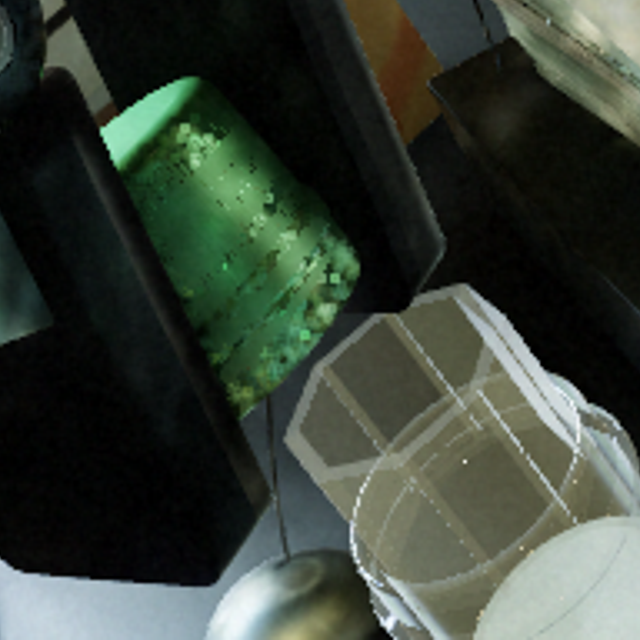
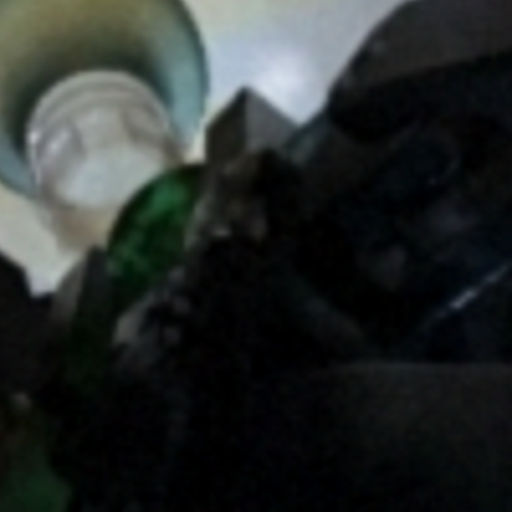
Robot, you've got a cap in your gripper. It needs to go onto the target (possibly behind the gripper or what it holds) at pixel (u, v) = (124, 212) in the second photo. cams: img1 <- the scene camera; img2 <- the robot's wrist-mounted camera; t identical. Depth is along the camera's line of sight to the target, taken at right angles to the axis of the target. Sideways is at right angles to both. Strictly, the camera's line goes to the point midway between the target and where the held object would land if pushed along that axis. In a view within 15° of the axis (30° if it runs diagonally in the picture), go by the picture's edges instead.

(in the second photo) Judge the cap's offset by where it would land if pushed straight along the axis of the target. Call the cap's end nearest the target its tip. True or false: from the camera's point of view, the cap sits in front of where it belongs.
False
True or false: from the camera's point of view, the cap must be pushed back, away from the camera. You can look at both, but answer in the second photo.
False
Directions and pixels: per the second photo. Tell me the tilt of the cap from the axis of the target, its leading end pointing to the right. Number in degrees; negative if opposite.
0
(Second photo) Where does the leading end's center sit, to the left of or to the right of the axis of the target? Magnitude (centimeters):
0.8 cm right
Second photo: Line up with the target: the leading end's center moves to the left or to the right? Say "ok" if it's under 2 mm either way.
left
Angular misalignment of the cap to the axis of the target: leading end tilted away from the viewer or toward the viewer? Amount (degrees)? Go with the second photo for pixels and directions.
13° toward
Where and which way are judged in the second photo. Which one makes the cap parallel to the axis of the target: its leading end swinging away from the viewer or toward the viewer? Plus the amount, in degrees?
13° away
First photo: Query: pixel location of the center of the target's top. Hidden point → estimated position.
[393, 380]
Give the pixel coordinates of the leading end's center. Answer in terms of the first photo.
[239, 360]
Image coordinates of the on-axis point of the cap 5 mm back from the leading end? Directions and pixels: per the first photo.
[198, 313]
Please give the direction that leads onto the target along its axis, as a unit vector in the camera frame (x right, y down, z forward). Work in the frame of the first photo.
[0.51, 0.78, 0.37]
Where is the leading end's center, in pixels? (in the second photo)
[201, 241]
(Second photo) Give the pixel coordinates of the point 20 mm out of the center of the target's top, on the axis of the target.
[145, 273]
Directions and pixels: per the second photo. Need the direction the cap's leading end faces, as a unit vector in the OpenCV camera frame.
[-0.23, -0.47, 0.85]
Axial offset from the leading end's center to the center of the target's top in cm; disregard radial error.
0.9 cm
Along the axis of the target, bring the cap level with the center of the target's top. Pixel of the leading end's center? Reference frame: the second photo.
[189, 216]
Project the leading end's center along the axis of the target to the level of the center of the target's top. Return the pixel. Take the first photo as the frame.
[300, 436]
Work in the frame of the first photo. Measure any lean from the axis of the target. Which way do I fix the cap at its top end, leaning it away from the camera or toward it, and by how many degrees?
Toward the camera, 13°
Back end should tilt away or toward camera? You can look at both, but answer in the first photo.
toward
